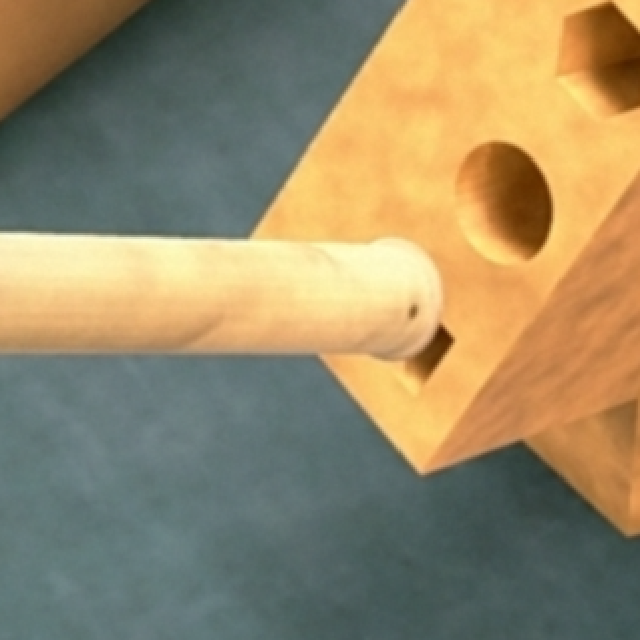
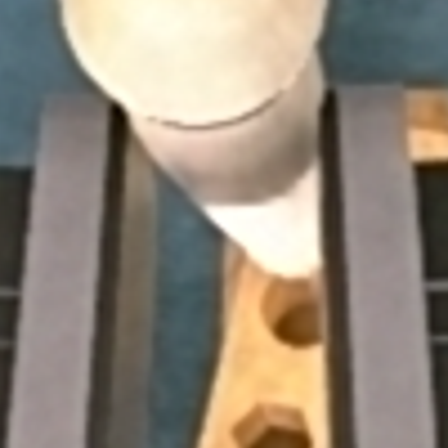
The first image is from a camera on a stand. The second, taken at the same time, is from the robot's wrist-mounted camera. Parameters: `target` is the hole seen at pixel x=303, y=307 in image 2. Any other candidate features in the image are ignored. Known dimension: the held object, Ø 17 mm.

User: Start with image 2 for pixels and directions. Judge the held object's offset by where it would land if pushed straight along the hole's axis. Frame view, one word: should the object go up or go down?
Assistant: down
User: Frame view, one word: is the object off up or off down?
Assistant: up
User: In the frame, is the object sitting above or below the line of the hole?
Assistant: Above
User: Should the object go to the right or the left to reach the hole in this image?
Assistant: The right
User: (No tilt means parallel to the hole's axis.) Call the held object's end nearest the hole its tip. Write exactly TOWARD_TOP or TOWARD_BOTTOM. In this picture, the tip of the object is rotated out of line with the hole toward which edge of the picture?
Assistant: TOWARD_TOP
